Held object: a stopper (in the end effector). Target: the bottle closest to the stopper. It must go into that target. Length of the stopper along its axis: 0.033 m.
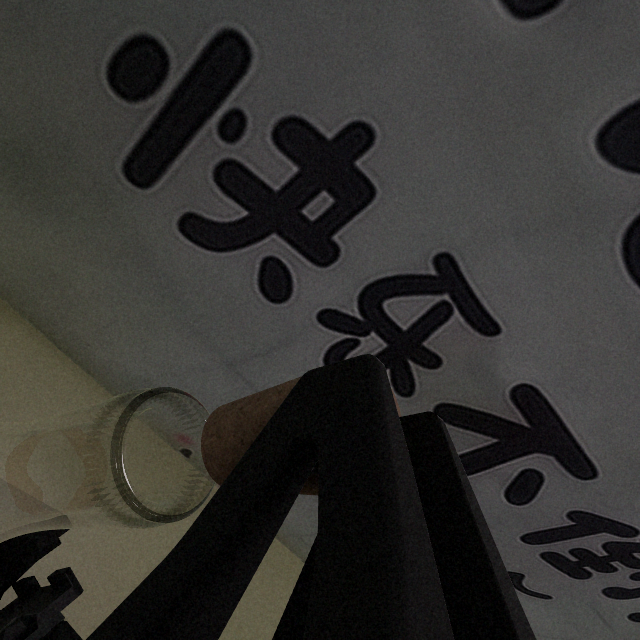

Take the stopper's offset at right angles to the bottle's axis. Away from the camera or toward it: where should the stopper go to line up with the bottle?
Toward it
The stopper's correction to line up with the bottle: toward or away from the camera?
Toward
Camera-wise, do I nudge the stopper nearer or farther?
nearer
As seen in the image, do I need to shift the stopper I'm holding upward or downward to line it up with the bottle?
upward
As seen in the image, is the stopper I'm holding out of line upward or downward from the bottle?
downward
